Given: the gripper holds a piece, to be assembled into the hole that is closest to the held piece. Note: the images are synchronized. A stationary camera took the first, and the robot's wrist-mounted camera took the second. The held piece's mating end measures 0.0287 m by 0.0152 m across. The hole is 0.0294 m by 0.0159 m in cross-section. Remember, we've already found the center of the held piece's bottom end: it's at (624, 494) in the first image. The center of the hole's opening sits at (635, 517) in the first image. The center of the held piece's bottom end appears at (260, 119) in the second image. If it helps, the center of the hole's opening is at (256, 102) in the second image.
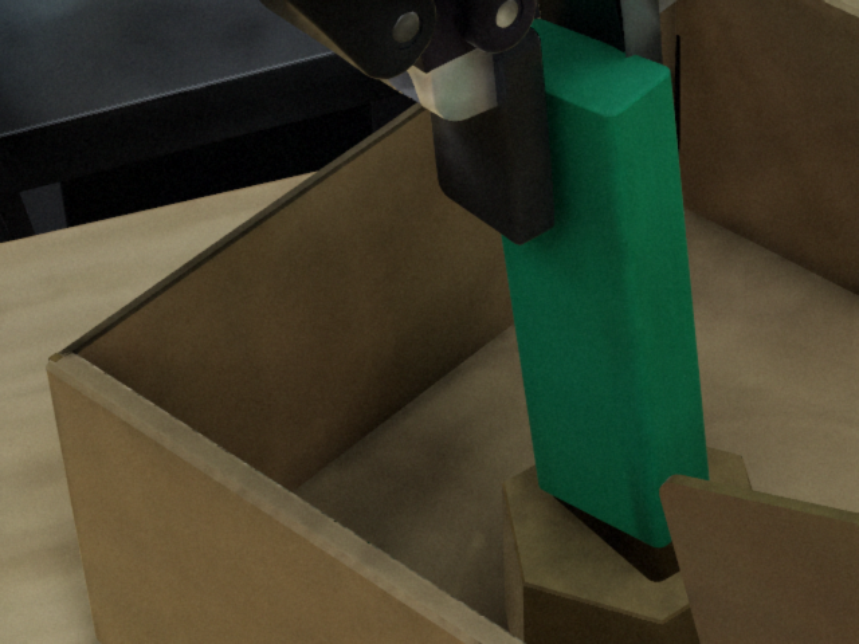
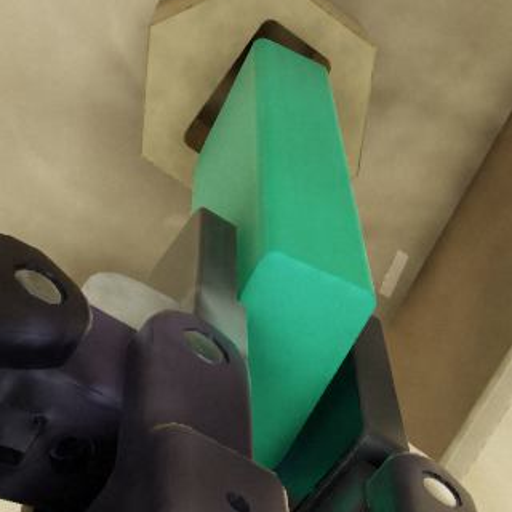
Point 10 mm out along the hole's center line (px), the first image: (635, 476)
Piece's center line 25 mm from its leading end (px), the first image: (610, 385)
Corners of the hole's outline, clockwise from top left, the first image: (547, 491), (615, 451), (725, 543), (655, 585)
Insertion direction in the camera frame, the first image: [0.04, 0.75, 0.66]
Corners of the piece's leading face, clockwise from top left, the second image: (257, 33), (331, 68), (263, 198), (192, 167)
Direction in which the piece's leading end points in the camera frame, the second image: [0.01, -0.50, 0.87]
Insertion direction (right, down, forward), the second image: [0.00, -0.40, 0.92]
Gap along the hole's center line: 6 mm
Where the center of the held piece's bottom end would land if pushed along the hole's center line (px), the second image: (259, 112)
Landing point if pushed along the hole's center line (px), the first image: (624, 517)
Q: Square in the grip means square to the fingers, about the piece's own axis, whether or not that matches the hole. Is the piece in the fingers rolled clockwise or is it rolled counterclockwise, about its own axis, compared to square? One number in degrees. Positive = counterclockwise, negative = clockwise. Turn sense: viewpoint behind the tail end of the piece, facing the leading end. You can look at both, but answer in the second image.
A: +10
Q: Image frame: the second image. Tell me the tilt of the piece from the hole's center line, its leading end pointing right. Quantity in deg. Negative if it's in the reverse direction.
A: 0
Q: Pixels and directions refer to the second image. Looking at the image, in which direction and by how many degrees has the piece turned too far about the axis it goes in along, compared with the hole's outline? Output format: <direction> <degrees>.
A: counterclockwise 10
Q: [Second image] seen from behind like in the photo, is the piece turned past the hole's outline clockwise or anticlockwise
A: anticlockwise
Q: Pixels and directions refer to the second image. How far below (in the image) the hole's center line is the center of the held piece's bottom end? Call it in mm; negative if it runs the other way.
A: +2
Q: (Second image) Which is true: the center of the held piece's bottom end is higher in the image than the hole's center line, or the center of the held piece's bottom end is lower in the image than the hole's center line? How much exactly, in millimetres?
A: 2 mm lower
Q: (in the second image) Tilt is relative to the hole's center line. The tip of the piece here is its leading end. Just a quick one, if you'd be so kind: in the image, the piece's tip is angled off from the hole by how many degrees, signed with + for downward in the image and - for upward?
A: -6°
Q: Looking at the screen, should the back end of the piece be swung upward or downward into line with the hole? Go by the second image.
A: upward
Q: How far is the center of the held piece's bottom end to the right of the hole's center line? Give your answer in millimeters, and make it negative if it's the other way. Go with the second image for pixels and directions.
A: +1
